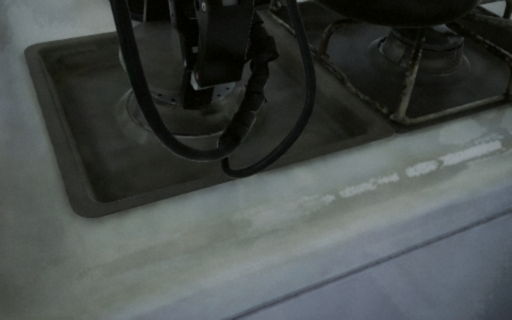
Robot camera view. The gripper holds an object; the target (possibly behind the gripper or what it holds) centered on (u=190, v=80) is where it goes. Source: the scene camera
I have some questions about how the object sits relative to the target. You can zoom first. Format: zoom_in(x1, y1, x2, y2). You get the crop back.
zoom_in(90, 0, 280, 190)
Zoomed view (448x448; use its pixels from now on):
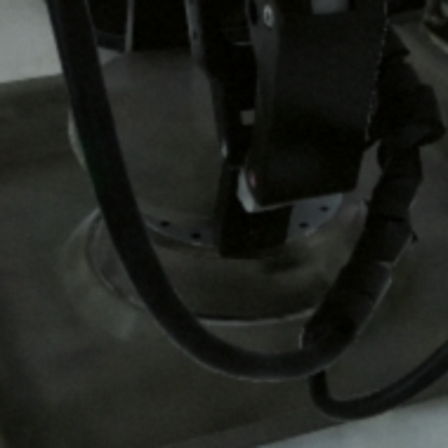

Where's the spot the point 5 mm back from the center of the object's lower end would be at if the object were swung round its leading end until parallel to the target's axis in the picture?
x=201, y=122

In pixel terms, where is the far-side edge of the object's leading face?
x=203, y=54

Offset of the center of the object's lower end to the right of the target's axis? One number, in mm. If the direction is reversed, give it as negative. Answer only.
-11

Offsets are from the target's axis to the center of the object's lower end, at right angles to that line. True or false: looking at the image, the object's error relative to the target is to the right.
False

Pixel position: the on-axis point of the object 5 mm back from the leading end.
x=203, y=124

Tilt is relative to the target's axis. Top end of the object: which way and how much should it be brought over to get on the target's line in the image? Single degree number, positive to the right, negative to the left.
-8°

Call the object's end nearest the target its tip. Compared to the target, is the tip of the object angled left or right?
Left.

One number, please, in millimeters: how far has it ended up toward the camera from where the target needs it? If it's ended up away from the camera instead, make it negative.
-8 mm

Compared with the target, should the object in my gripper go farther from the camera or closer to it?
It should go closer to the camera.

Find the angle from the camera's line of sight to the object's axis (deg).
49°

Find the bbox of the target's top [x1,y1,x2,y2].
[130, 138, 343, 247]

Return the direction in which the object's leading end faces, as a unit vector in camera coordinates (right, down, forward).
[-0.21, 0.61, 0.76]

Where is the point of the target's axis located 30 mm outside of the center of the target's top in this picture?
x=234, y=103

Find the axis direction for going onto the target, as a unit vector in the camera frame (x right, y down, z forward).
[-0.05, 0.78, 0.63]

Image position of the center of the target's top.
x=237, y=188

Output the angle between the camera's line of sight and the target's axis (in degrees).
59°

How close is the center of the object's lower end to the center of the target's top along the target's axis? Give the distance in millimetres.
15 mm

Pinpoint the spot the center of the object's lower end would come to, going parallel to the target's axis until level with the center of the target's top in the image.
x=203, y=176

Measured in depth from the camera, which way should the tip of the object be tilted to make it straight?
Toward the camera
